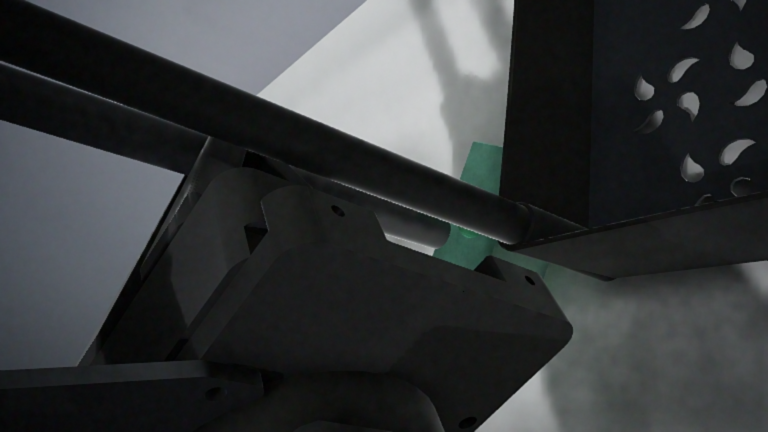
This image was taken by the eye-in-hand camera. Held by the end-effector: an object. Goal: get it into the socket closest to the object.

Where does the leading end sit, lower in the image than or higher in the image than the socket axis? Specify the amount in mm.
Lower, 10.7 mm
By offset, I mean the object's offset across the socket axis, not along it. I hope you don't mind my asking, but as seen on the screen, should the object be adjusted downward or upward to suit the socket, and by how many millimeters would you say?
Upward, 10.7 mm
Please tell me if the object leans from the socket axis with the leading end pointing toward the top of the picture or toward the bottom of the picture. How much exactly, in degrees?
Up, 1 deg
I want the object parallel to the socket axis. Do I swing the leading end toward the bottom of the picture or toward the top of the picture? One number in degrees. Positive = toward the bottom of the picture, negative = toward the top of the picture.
1
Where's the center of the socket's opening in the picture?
[475, 213]
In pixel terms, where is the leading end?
[438, 232]
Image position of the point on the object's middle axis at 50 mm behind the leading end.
[328, 196]
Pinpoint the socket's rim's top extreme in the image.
[483, 190]
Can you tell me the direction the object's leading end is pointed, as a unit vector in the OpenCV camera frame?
[0.74, 0.24, 0.63]
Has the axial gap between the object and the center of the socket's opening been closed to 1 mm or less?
No
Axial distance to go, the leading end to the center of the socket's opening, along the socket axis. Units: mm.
13.4 mm
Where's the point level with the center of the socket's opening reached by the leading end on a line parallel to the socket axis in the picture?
[465, 241]
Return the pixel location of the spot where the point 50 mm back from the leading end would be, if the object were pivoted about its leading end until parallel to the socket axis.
[324, 192]
